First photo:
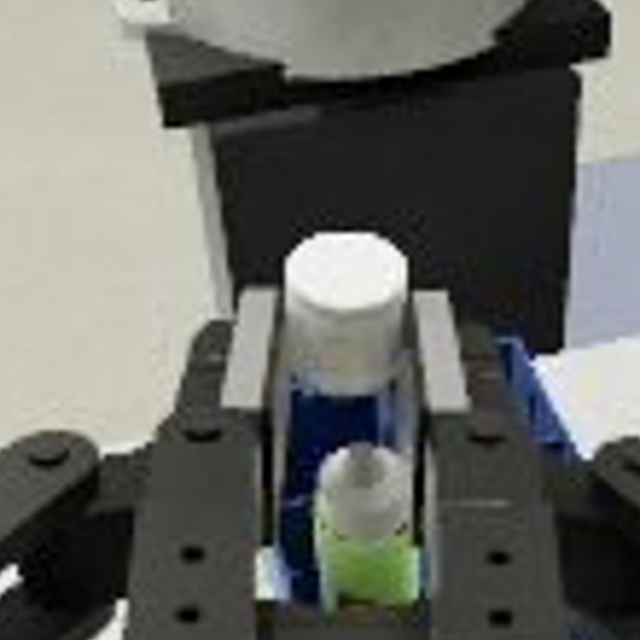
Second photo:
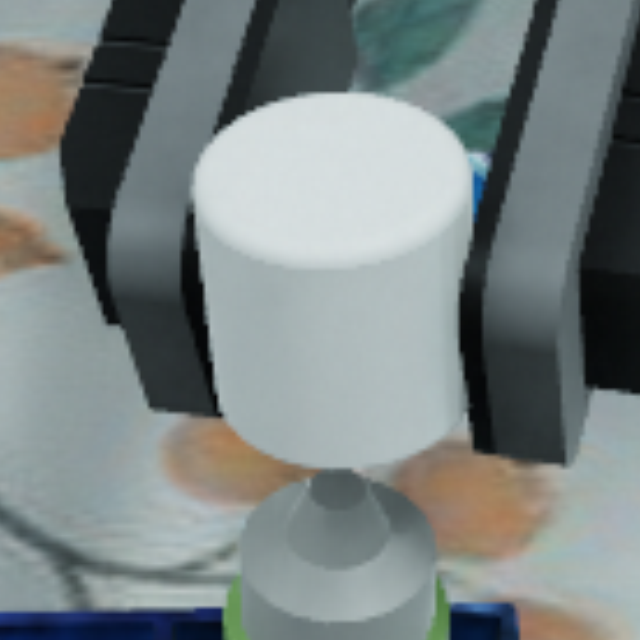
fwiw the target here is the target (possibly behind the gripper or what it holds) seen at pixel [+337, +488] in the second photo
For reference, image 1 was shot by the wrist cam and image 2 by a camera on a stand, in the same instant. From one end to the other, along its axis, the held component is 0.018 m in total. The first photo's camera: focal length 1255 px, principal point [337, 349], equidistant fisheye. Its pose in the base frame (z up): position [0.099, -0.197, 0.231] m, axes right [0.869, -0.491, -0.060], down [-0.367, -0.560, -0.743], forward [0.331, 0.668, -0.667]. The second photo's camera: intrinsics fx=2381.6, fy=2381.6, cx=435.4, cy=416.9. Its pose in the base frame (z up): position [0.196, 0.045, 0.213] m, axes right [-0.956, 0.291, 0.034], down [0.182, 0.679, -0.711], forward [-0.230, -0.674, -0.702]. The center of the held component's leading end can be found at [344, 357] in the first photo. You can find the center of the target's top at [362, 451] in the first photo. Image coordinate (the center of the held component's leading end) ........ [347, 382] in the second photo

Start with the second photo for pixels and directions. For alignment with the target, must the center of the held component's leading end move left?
Yes
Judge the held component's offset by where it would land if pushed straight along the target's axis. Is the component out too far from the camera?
No
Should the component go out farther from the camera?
Yes
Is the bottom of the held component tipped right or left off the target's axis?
Right
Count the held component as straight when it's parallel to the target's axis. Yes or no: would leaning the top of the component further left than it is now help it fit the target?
no
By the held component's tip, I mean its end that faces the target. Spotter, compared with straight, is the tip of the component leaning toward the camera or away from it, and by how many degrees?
Toward the camera, 2°
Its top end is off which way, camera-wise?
Away from the camera.
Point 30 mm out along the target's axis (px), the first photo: [352, 308]
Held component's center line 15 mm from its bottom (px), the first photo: [346, 283]
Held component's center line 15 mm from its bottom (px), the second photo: [334, 208]
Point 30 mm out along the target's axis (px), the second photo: [339, 174]
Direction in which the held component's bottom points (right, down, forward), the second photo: [0.03, 0.74, 0.67]
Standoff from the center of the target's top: 16.0 mm
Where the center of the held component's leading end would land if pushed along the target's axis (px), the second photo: [345, 540]
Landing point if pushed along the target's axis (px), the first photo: [350, 429]
